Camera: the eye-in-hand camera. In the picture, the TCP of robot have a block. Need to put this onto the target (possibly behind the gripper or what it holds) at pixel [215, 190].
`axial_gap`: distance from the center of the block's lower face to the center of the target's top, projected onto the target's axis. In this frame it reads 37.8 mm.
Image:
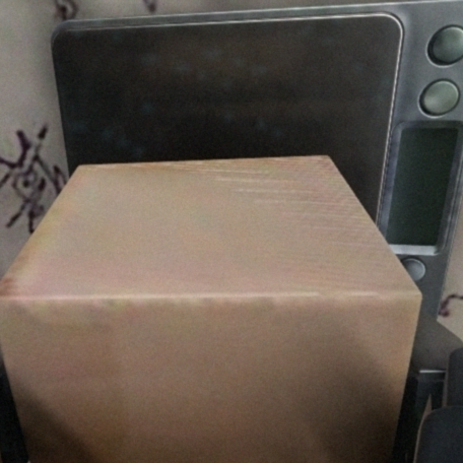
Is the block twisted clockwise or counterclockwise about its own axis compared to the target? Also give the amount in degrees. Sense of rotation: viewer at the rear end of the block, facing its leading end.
0 degrees
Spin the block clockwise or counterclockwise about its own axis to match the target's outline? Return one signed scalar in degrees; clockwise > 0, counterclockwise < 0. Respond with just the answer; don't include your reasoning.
0
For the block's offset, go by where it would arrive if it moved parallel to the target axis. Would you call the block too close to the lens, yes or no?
No
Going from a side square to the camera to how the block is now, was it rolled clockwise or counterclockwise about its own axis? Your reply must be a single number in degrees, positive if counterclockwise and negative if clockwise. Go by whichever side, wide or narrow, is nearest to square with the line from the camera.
2
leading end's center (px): (203, 267)
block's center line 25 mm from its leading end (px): (203, 324)
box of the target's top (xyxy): [46, 9, 408, 332]
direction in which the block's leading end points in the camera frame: [0.08, -0.46, 0.88]
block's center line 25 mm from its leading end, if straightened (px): (187, 321)
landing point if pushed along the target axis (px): (220, 211)
